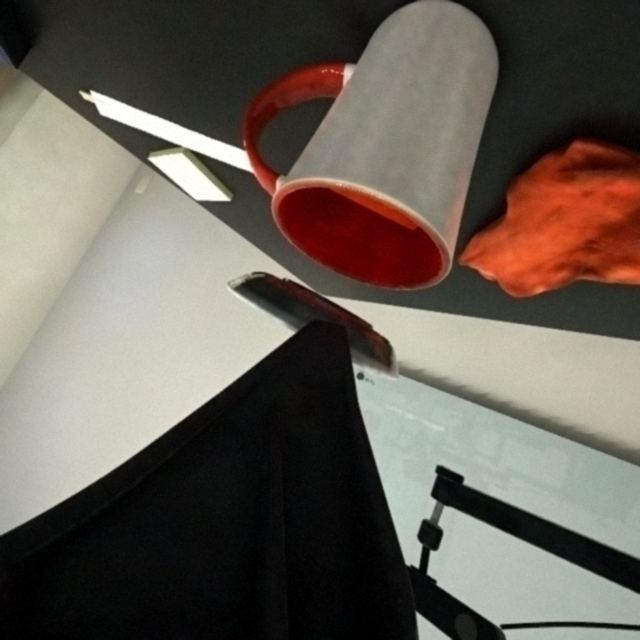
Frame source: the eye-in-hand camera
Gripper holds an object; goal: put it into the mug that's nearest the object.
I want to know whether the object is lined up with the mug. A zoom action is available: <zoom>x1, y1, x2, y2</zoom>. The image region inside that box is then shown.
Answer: <zoom>170, 20, 550, 400</zoom>
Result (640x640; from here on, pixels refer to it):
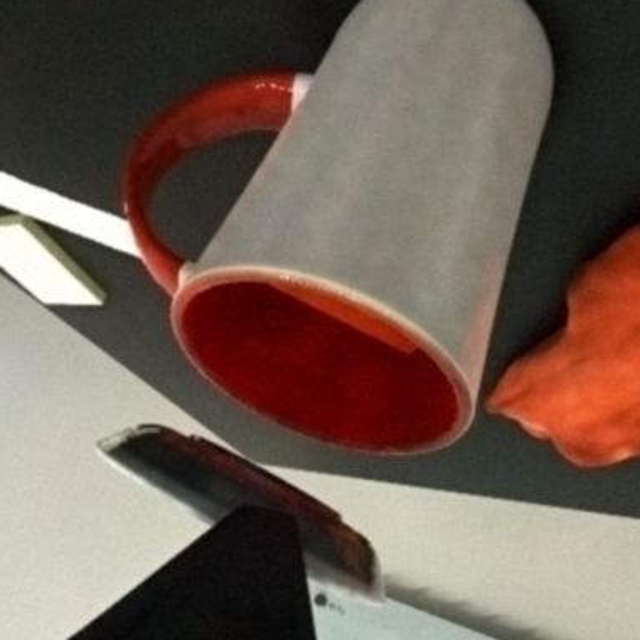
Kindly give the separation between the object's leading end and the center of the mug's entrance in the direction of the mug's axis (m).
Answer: 0.0316 m
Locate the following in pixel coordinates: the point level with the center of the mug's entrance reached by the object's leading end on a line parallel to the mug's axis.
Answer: [309, 376]
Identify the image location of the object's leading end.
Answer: [267, 475]
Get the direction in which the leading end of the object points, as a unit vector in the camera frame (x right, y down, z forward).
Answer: [0.48, -0.87, -0.02]
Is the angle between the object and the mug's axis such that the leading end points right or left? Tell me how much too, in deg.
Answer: right, 6°
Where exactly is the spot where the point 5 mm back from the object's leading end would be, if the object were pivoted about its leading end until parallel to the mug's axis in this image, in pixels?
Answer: [260, 491]
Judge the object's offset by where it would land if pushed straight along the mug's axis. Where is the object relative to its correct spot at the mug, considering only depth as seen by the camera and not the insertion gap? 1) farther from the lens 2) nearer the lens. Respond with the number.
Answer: 2
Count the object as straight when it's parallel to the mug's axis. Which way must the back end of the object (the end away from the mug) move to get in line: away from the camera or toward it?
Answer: Toward it
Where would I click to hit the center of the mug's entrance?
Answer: [311, 384]
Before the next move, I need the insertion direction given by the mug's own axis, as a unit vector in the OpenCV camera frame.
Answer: [0.38, -0.91, 0.18]
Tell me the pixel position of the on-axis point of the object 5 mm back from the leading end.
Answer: [258, 491]
